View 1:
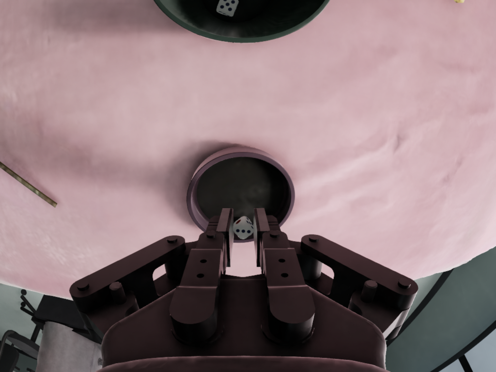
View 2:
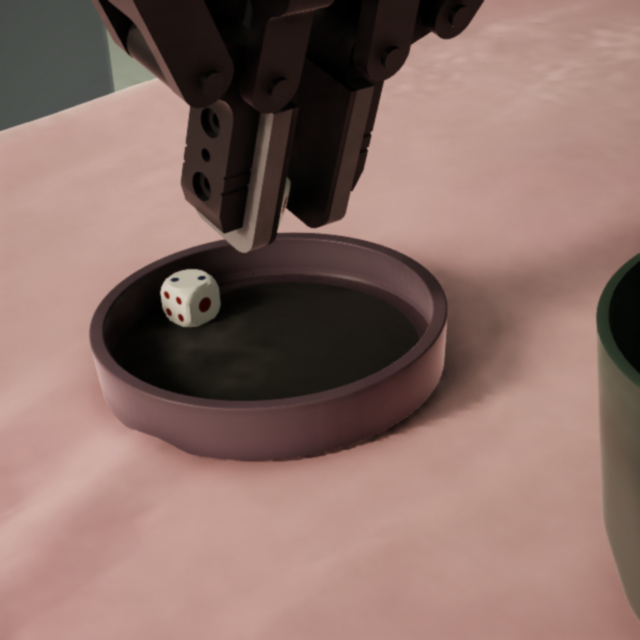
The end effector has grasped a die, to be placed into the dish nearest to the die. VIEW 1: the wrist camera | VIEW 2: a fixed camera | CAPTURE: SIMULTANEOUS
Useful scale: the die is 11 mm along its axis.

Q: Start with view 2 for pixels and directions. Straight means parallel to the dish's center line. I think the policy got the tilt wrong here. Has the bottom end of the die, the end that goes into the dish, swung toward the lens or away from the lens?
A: away
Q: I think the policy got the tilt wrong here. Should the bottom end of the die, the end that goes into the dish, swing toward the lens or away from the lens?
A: toward
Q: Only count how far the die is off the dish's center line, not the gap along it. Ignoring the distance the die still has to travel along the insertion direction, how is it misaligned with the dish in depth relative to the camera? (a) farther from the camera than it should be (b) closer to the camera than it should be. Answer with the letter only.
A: a
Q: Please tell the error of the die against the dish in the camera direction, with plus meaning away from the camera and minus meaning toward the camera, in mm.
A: +1 mm
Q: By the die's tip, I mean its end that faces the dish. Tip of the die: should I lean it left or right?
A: Right.
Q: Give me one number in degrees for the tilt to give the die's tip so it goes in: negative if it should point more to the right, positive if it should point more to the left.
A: -13°
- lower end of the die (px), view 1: (243, 224)
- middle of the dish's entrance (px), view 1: (241, 203)
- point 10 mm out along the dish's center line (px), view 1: (242, 211)
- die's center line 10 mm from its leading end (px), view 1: (243, 230)
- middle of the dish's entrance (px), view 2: (267, 312)
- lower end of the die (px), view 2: (257, 218)
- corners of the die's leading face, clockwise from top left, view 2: (240, 200), (285, 212), (275, 237), (229, 224)
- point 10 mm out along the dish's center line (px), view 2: (264, 274)
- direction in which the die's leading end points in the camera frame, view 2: [-0.17, 0.78, 0.60]
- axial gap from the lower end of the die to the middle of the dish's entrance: 24 mm
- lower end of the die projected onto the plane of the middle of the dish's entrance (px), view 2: (266, 310)
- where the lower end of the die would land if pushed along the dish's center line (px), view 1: (241, 204)
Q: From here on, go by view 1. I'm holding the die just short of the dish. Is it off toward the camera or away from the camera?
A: It's off away from the camera.
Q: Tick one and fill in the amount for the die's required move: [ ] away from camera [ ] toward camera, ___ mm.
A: Toward camera, 1 mm
